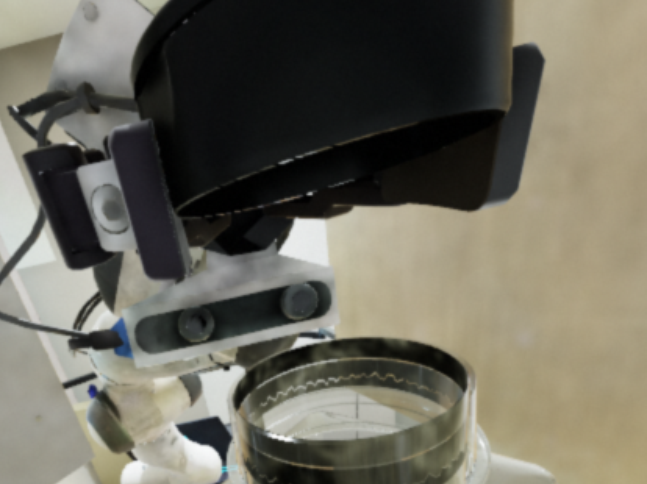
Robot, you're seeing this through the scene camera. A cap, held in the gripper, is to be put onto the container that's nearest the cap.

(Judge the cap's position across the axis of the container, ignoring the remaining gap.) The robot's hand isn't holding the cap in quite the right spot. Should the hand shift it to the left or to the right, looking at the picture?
It should shift it to the right.
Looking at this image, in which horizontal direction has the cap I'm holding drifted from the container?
To the left.
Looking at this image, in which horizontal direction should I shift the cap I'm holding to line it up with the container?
To the right.
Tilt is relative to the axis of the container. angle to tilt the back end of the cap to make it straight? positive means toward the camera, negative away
+5°
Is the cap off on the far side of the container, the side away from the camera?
Yes
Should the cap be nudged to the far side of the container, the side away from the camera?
No
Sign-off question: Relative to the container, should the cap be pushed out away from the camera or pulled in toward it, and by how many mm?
In toward the camera, 5 mm
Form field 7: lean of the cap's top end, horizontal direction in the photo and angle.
Left, 3°
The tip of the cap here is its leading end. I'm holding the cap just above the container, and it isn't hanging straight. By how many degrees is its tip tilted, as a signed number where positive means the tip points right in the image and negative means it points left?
3°
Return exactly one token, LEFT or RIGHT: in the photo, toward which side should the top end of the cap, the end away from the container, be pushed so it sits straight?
RIGHT
